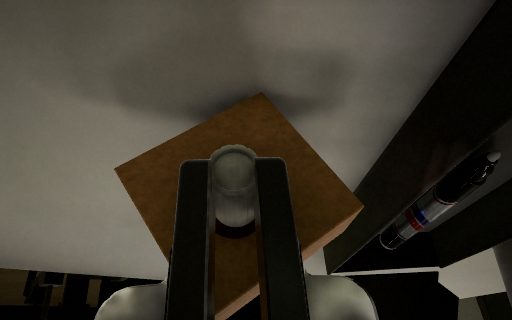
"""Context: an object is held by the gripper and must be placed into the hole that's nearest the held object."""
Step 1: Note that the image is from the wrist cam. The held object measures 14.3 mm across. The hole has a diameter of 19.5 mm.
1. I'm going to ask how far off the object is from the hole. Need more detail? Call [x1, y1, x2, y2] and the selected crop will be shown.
[170, 160, 310, 300]
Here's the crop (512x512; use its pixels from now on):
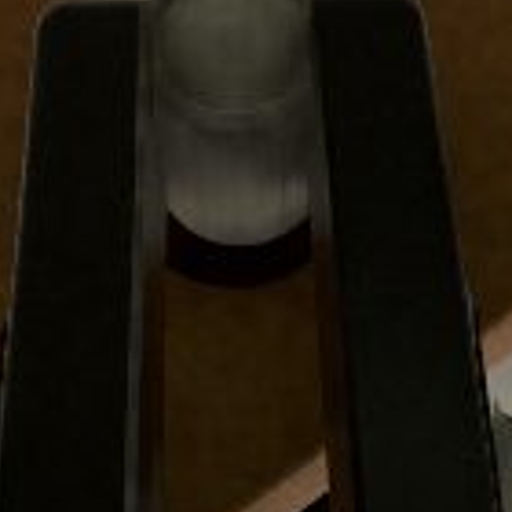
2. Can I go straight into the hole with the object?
Not yet. Swing the object's tail end 6 degrees further from the camera, pivoting on its leading end. Then guide it straight in.
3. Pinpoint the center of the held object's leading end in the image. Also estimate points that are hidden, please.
(241, 161)
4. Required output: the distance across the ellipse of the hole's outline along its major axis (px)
230
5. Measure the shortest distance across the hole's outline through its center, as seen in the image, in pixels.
214
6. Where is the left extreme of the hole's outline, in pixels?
(119, 177)
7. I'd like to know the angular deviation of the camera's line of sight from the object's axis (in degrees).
17
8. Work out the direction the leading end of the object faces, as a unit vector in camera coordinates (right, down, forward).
[-0.04, 0.40, 0.91]
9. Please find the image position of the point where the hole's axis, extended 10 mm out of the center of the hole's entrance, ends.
(234, 127)
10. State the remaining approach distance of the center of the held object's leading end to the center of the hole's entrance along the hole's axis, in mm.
2.6 mm
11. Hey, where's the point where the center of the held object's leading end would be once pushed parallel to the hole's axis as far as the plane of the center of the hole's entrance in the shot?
(241, 173)
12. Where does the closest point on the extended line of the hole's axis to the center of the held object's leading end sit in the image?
(235, 163)
